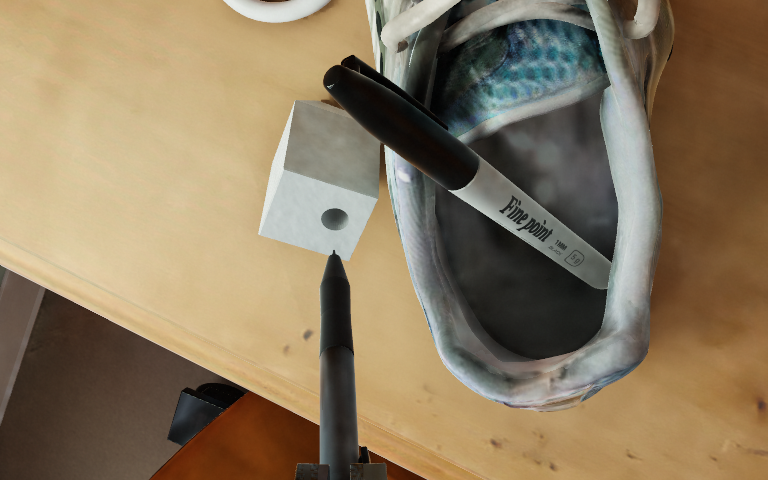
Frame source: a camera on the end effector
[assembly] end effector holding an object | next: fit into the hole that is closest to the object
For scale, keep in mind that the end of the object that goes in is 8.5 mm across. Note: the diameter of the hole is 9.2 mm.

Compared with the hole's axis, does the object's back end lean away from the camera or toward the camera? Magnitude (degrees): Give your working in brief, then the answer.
If it were straight, the object would be seen about 40° from end-on
It's seen about 34° from end-on
Its back end leans 40 - 34 = 6° toward the camera, so its leading end points away from the camera
Final answer: toward, 6 deg
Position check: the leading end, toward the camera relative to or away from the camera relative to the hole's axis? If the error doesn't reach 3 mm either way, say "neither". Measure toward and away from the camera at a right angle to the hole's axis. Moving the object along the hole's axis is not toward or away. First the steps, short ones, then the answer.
Leading end at [333, 250], hole at [335, 219]
Gap along the axis ≈ 18.6 mm
Pushed straight in, it lands at [336, 213]
Its miss has a component of 5.8 px toward the camera
Scale that way ≈ 2.44 px/mm
Offset = 5.8 / 2.44 = 2.4 mm
Final answer: neither
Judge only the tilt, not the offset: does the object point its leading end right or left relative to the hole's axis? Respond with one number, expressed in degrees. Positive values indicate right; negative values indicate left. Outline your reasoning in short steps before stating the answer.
Leading end at [333, 250]
50 mm back along its center line: [339, 356]
If it were straight, that would be at [323, 370]
The difference has a component of 14.7 px right
At about 3.82 px/mm, that's 14.7 / 3.82 = 3.8 mm
Its back end leans asin(3.8 / 50) = 4° that way, so its leading end points left
Final answer: -4
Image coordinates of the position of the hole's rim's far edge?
[334, 230]
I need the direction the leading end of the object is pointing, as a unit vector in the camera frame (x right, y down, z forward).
[-0.08, -0.54, 0.84]
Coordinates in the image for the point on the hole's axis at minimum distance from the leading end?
[331, 255]
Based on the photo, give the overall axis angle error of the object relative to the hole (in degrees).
8 deg
